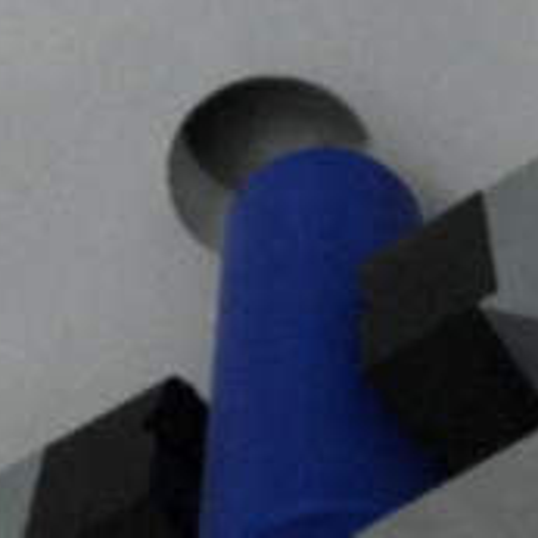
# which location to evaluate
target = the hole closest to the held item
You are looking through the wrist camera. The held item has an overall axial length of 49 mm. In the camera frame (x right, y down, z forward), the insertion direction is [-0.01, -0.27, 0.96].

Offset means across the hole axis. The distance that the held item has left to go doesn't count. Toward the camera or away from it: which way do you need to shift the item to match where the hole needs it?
Toward

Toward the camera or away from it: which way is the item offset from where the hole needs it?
Away

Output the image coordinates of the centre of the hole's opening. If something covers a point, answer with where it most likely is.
(272, 175)

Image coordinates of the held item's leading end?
(324, 238)

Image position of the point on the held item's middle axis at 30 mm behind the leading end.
(329, 444)

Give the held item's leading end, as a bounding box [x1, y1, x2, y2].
[223, 144, 425, 329]

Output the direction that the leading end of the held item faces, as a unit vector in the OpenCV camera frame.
[-0.02, -0.27, 0.96]

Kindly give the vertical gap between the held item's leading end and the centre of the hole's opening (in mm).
6.3 mm

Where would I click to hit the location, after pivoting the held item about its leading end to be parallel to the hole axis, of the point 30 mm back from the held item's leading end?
(325, 442)

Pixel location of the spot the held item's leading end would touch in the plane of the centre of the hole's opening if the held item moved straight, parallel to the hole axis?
(323, 204)
